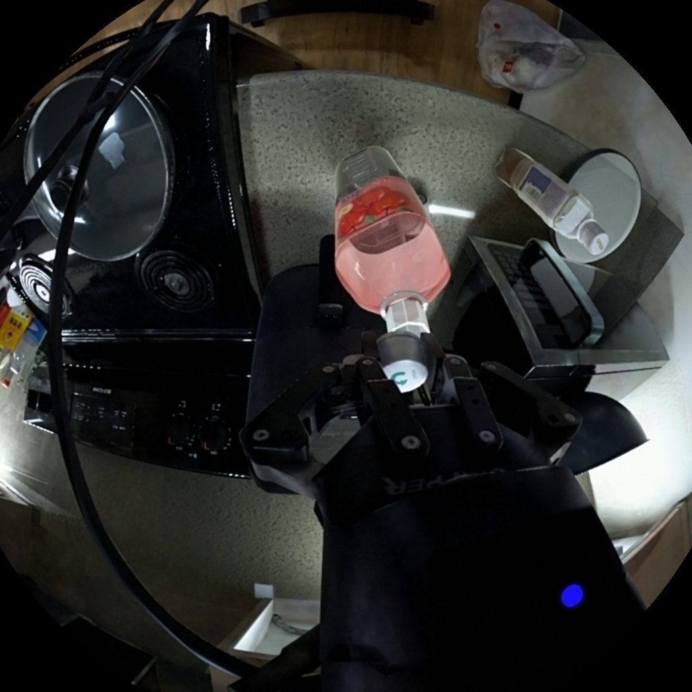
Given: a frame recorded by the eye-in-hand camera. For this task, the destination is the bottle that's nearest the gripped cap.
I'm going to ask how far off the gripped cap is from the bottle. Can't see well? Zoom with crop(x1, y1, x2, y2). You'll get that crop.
crop(360, 300, 470, 410)
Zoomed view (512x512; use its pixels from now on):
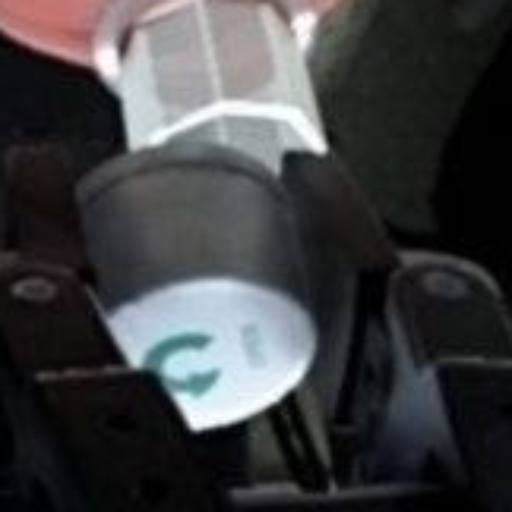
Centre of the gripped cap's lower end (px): (174, 225)
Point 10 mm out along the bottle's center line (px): (242, 226)
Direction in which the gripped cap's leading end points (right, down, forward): [0.00, -0.71, 0.71]
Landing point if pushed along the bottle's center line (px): (168, 190)
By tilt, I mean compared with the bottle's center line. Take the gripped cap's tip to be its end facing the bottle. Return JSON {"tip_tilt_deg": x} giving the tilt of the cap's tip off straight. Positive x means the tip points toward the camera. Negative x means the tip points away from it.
{"tip_tilt_deg": -9}
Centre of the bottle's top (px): (230, 165)
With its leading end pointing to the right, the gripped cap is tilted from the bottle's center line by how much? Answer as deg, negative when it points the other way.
-1
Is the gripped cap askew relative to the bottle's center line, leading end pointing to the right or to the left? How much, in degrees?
Left, 1°
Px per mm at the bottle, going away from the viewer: 4.4
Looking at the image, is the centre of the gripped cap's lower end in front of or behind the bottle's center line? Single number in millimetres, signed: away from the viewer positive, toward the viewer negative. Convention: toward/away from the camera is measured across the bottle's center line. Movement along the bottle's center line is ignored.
3.2
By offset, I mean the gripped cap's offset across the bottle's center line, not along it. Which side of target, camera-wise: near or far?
Far.
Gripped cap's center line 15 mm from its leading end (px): (190, 310)
